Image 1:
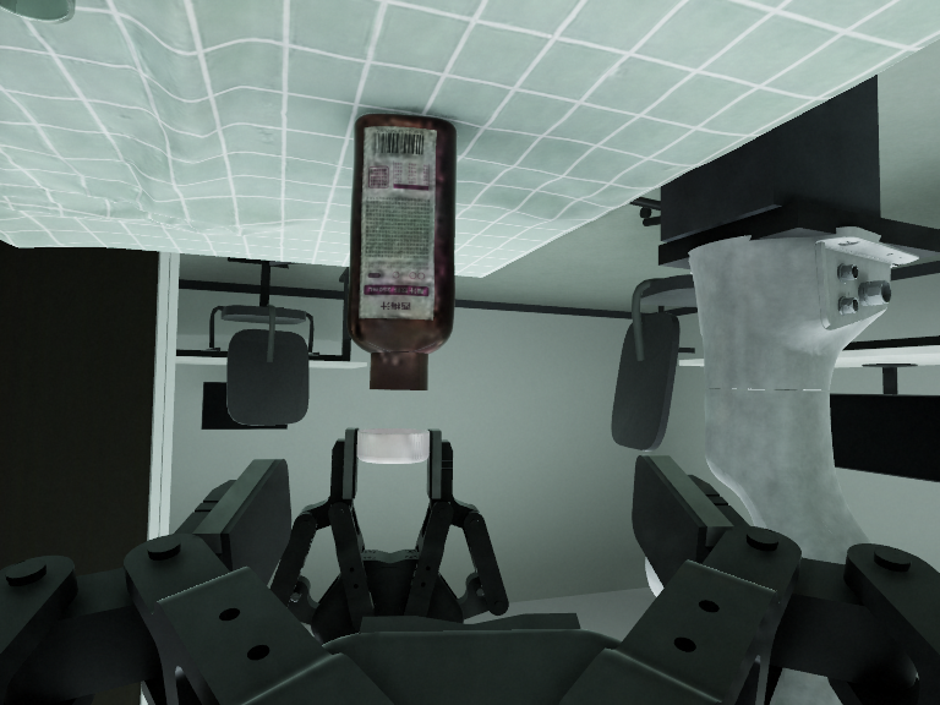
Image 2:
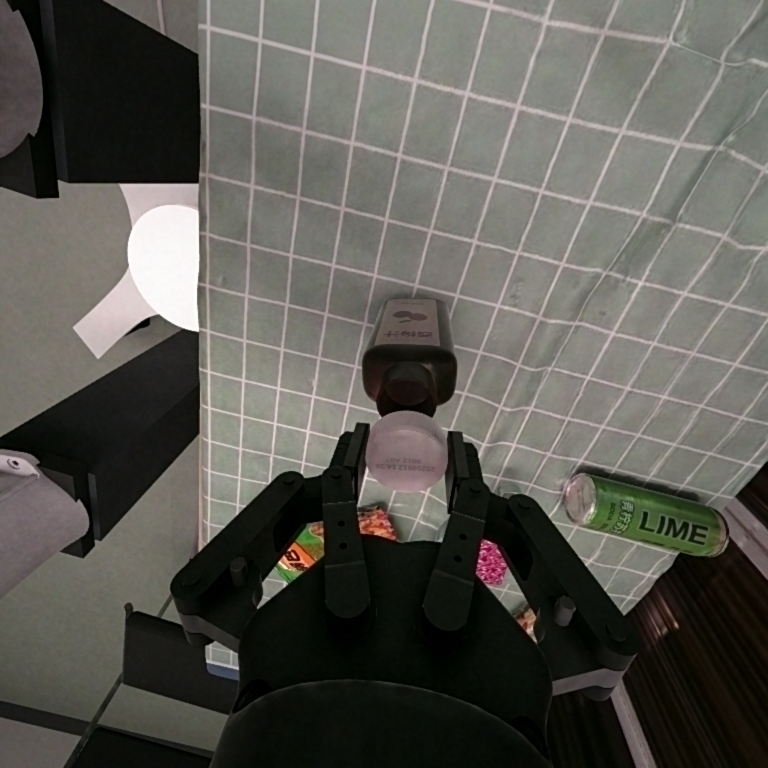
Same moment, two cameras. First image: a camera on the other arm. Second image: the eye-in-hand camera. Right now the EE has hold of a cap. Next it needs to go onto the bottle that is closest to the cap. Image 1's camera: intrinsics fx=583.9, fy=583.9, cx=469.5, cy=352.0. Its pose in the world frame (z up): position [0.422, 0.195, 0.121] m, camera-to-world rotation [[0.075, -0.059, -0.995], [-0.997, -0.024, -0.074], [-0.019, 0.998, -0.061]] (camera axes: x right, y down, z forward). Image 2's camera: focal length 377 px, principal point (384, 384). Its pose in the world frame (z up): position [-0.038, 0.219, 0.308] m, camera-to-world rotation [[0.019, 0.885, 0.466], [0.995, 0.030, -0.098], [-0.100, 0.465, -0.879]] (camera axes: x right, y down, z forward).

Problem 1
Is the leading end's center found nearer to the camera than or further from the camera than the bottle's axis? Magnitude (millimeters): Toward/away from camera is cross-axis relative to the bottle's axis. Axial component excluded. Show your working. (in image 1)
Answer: Image 1: leading end at (393, 430), bottle at (398, 389)
Image 2: leading end at (407, 443), bottle at (406, 404)
Let g be the gap along the axis, d the offset away from image 1's camera, and s the offset to the right in image 1
s ≈ -2.3 mm
In image 1 it looks 23.4 mm out along the axis: 1.0 g - 0.01 d = 23.4
In image 2 it looks 20.5 mm out along the axis: 0.51 g - 0.86 d + 0.02 s = 20.5
Solving: g = 23.3 mm, d = -10.1 mm
Final answer: nearer, 10.1 mm
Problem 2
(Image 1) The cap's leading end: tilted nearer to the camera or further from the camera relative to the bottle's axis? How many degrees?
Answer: 0°
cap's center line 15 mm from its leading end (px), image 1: (393, 457)
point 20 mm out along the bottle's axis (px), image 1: (397, 423)
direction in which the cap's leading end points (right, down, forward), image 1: [0.02, -1.00, 0.06]
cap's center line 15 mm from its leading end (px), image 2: (405, 462)
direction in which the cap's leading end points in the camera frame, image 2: [0.10, -0.46, 0.88]
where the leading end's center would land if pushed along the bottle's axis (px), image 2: (409, 419)
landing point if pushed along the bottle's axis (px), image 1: (394, 389)
